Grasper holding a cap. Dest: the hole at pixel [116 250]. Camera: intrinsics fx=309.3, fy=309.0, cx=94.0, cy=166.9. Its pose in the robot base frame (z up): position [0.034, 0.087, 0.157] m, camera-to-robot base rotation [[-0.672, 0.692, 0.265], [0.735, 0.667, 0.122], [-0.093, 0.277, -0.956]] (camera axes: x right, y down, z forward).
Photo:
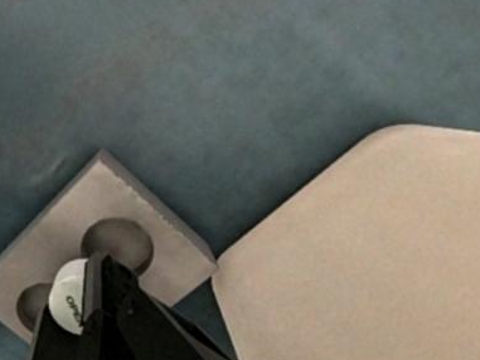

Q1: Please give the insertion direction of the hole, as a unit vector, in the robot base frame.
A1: [0.00, 0.00, -1.00]

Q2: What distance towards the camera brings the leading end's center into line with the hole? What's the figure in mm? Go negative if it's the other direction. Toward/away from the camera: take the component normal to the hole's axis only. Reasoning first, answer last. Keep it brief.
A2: Leading end at [87, 287], hole at [116, 250]
Gap along the axis ≈ 4.7 mm
Pushed straight in, it lands at [88, 281]
Its miss has a component of 34.4 px farther from the camera
Scale that way ≈ 1.76 px/mm
Offset = 34.4 / 1.76 = 19.5 mm
Answer: 19.5

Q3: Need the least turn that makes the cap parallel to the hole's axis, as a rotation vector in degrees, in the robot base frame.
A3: [-1, -1, 0]

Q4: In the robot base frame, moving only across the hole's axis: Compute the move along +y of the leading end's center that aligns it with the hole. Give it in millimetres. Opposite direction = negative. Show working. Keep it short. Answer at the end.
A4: Move right ≈ 12.1 mm, along [-0.60, 0.80, 0.00]
Move farther from the camera ≈ -19.5 mm, along [0.80, 0.60, 0.00]
y: 12.1 × 0.8 + -19.5 × 0.6 = -2.0 mm
Answer: -2.0

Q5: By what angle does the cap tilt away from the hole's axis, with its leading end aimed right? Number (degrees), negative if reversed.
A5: 1

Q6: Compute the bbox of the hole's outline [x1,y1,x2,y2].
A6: [80, 217, 153, 282]

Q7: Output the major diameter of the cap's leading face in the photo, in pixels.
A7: 66 px

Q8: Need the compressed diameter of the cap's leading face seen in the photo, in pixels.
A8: 55 px

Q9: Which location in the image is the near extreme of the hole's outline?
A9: [121, 217]

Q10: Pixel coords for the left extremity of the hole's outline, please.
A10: [80, 245]

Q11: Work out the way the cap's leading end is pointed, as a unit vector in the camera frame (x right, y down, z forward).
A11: [0.11, -0.27, 0.96]

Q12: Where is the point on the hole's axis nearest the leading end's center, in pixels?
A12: [116, 256]
